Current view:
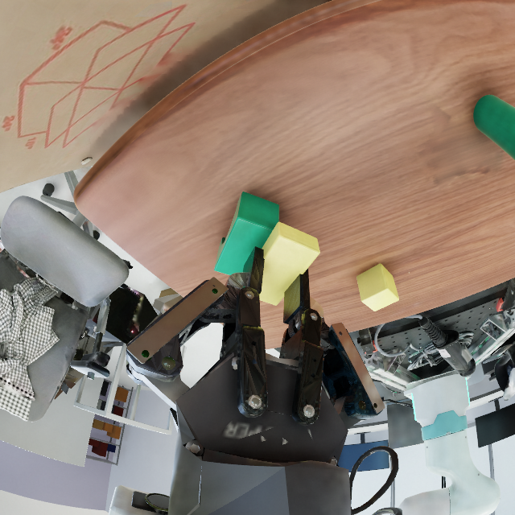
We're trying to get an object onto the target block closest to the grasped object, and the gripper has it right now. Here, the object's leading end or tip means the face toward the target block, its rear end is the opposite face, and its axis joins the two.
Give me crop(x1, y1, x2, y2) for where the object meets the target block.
crop(170, 130, 420, 380)
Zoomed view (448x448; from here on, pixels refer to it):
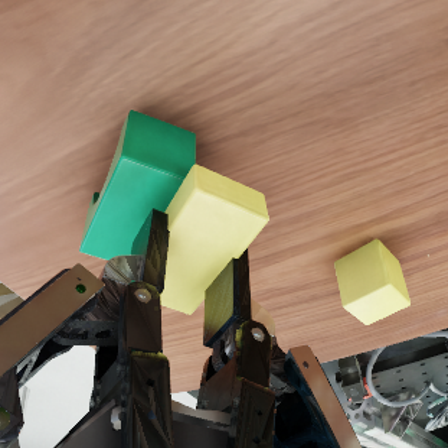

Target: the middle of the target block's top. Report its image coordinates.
[131, 220]

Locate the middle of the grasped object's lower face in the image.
[192, 233]

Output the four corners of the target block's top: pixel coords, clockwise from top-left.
[121, 155], [197, 182], [138, 270], [76, 252]

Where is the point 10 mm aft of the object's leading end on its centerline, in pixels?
[191, 251]

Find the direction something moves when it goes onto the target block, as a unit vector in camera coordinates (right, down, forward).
[0.07, -0.75, 0.66]

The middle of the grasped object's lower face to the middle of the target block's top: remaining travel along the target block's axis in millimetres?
5.4 mm

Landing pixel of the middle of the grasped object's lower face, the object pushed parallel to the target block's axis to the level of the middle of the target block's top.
[192, 223]

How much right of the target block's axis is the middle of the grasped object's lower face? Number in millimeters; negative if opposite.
+24.6

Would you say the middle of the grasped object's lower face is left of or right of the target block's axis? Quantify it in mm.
right, 24.6 mm

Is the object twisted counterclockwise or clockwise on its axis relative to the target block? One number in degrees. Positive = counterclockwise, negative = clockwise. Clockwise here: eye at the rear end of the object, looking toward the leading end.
-1

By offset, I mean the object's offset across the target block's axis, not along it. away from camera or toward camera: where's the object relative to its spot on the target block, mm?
toward camera, 1.5 mm

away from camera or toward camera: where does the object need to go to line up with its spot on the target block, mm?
away from camera, 1.5 mm

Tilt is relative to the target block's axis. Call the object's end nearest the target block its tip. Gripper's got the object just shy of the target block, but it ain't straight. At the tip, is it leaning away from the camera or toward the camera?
Away
